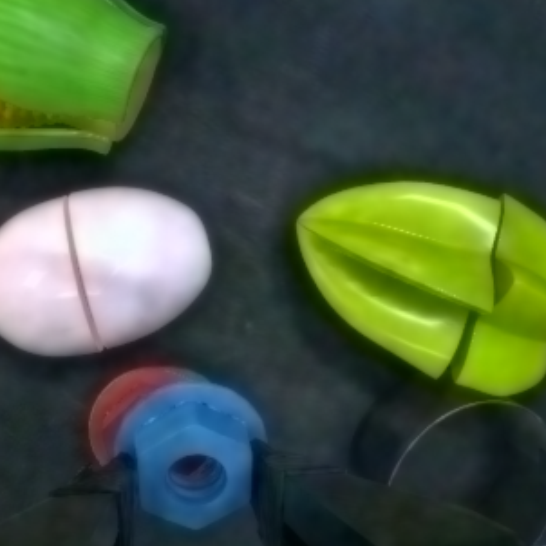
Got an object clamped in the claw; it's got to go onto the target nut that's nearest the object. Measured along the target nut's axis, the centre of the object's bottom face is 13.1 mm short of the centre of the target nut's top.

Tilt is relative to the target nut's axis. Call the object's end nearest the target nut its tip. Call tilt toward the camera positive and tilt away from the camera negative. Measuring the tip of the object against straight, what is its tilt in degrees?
+11°
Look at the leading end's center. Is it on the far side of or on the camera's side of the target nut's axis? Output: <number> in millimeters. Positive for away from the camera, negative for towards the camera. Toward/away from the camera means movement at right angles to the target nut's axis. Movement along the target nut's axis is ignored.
-3.7
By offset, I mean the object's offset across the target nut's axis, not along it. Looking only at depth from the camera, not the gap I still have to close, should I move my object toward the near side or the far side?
Toward the far side.
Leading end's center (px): [190, 448]
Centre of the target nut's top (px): [155, 446]
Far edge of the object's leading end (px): [195, 508]
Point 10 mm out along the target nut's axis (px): [155, 461]
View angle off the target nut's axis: 20°
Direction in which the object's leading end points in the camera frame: [-0.04, -0.44, 0.89]
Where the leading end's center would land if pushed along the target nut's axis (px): [187, 429]
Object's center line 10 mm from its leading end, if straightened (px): [193, 464]
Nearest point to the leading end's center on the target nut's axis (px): [155, 466]
